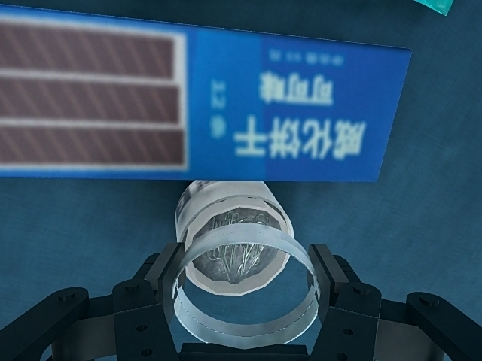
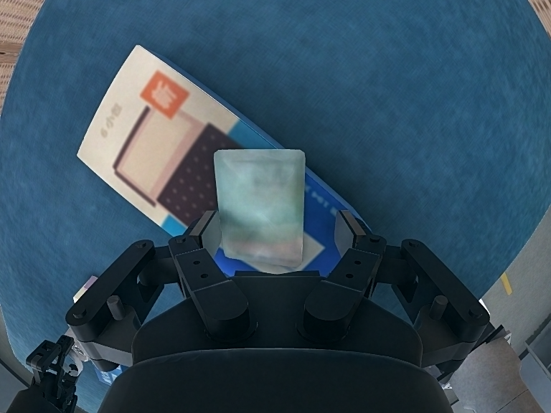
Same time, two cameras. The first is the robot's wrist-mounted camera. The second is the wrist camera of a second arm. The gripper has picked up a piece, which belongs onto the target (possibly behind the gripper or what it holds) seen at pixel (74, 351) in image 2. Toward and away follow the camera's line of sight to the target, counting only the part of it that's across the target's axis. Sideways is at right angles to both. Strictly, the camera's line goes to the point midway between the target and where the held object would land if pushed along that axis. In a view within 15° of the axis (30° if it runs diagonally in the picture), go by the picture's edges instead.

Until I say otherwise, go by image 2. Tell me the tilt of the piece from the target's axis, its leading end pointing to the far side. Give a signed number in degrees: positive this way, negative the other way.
9
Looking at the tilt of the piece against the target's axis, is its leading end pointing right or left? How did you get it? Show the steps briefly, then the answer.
Leading end at (69, 356)
10 mm back along its center line: (65, 360)
If it were straight, that would be at (66, 361)
The difference has a component of 1.2 px left
At about 0.66 px/mm, that's 1.2 / 0.66 = 1.8 mm
Its rear end leans asin(1.8 / 10) = 10° that way, so its leading end points right
So: right
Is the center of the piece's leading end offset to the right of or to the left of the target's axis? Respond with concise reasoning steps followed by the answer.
Leading end at (69, 356), target at (74, 351)
Gap along the axis ≈ 14.8 mm
Pushed straight on, it lands at (73, 350)
Its miss has a component of 1.7 px left
Scale that way ≈ 0.64 px/mm
Offset = 1.7 / 0.64 = 2.7 mm
So: left
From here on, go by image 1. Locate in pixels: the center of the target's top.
(240, 253)
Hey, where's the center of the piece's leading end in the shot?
(245, 278)
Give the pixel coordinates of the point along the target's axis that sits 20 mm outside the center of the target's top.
(250, 281)
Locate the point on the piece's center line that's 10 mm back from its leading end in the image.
(245, 296)
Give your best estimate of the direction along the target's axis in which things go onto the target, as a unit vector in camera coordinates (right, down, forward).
[-0.21, -0.38, 0.90]
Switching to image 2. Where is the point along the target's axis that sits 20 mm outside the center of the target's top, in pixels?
(69, 359)
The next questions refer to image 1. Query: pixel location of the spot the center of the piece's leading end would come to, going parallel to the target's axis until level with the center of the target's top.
(238, 258)
